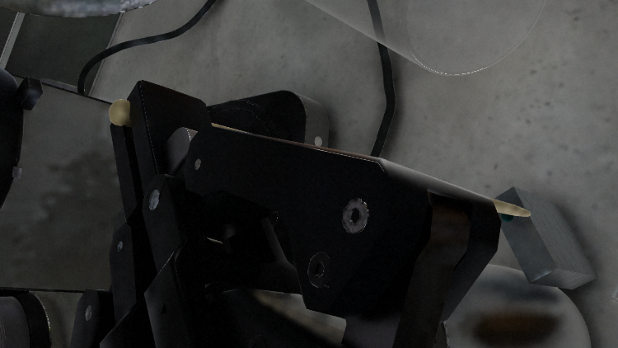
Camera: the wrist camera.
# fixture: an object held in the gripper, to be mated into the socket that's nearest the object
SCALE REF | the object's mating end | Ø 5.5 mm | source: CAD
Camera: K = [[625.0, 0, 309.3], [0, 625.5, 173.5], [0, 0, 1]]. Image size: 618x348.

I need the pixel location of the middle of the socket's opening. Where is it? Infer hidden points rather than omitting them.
[507, 215]
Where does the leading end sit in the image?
[529, 214]
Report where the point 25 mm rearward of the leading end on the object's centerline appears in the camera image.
[503, 207]
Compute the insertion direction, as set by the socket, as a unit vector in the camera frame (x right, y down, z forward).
[0.66, 0.18, 0.73]
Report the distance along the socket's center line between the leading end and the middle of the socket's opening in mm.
0.7 mm
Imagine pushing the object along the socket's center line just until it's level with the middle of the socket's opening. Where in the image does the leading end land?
[529, 214]
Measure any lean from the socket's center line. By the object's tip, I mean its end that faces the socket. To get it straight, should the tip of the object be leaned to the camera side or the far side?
Lean it 5° to the far side.
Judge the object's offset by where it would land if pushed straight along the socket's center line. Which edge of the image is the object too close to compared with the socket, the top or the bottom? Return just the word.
top
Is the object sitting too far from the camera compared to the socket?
No
